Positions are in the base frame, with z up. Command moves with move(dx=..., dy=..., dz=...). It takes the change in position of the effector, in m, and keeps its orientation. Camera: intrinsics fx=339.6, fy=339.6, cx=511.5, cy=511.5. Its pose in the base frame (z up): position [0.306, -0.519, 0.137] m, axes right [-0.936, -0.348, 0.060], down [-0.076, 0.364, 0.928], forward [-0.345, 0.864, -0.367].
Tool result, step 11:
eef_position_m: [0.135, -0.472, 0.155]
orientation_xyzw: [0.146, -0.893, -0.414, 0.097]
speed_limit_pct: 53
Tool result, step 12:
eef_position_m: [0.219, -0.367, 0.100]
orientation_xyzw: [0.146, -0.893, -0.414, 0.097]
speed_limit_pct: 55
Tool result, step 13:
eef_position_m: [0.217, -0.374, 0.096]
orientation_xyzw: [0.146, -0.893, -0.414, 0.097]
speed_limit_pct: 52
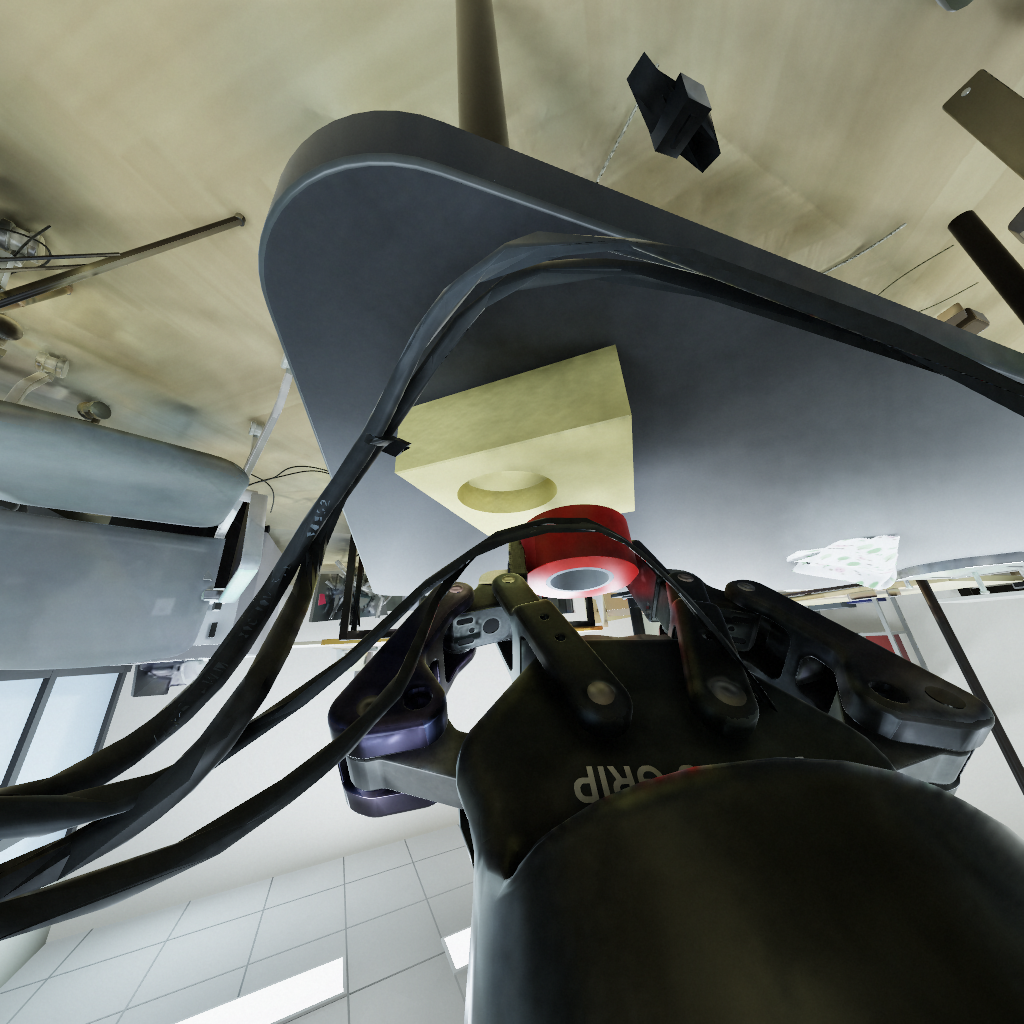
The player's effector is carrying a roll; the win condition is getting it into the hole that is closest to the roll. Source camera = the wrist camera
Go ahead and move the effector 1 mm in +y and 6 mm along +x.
move(dx=0.006, dy=0.001, dz=0.000)
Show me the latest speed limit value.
52%
